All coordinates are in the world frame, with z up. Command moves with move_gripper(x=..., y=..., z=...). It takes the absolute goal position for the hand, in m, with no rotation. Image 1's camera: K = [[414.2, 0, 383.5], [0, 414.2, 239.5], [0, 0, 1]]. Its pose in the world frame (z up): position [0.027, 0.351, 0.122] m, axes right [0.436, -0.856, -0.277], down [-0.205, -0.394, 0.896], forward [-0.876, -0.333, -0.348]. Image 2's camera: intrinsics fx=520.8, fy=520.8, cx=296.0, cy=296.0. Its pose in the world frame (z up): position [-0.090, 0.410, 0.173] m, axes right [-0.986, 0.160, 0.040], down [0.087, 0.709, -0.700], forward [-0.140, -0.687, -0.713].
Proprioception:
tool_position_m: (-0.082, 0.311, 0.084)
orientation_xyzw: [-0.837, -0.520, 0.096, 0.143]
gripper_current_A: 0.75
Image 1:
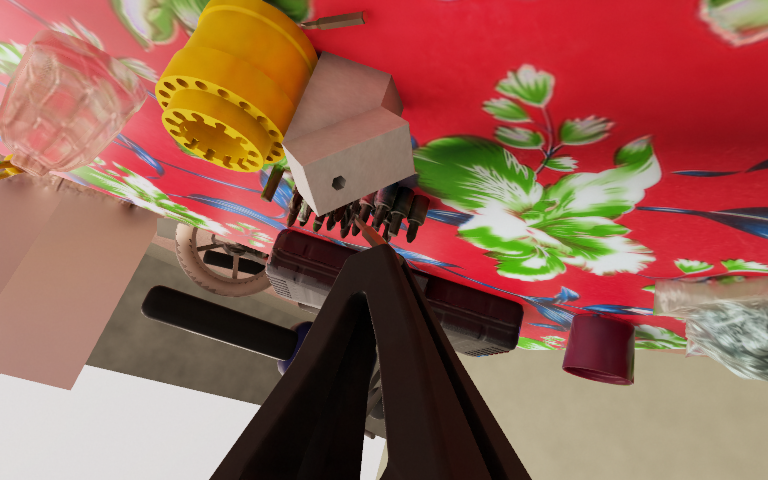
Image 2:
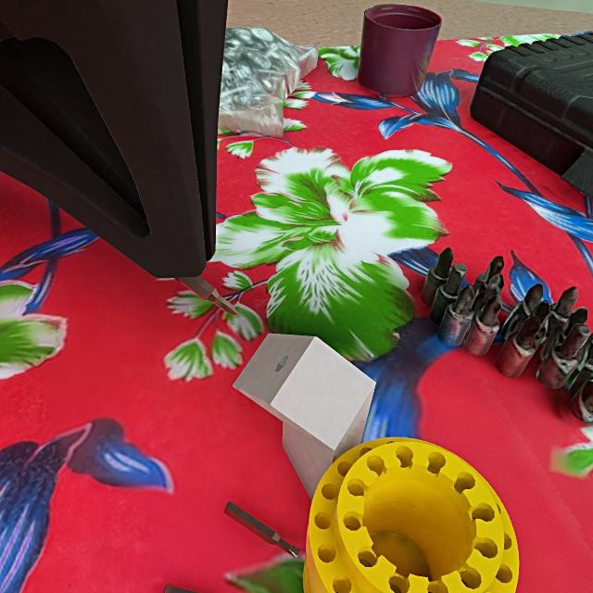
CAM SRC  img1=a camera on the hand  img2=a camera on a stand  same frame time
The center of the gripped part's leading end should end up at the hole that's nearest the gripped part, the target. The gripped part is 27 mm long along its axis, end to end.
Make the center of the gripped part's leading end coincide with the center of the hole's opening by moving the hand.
move_gripper(x=-0.093, y=0.318, z=0.070)
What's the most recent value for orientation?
[-0.837, -0.520, 0.096, 0.143]
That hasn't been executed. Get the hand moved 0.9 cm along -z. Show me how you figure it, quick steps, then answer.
Now at (-0.082, 0.311, 0.084)
Move by (0.000, 0.000, -0.009)
x: -0.082 + 0.000 = -0.082
y: 0.311 + 0.000 = 0.311
z: 0.084 - 0.009 = 0.075
=> move_gripper(x=-0.082, y=0.311, z=0.075)
